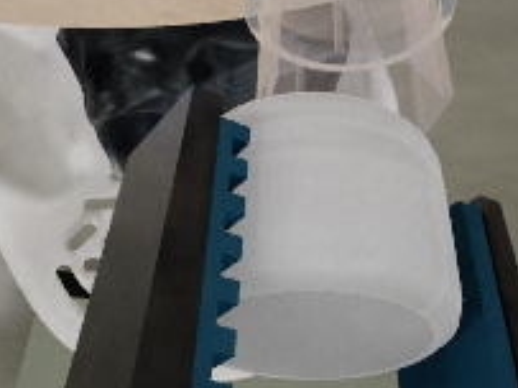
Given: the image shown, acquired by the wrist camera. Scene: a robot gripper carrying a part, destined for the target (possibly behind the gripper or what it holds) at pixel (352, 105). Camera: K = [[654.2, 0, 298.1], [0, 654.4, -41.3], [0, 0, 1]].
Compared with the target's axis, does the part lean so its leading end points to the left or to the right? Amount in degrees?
0°

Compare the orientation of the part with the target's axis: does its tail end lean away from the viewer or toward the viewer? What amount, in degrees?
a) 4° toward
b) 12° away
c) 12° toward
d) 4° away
a

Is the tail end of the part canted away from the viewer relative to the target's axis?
No

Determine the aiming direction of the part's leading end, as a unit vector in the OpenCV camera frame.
[0.01, -0.67, 0.74]

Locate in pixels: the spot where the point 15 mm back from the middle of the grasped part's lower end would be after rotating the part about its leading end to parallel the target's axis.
(312, 278)

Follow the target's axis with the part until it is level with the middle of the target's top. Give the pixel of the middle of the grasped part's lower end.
(310, 108)

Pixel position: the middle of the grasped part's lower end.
(311, 158)

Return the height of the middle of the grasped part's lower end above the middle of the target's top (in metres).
0.0074

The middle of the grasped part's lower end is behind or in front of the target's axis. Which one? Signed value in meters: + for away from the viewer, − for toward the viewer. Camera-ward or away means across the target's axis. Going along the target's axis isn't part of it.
0.0005

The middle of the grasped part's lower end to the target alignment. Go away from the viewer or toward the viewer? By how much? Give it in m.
0.0005 m toward

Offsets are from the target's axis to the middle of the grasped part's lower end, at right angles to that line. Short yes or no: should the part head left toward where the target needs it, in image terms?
No
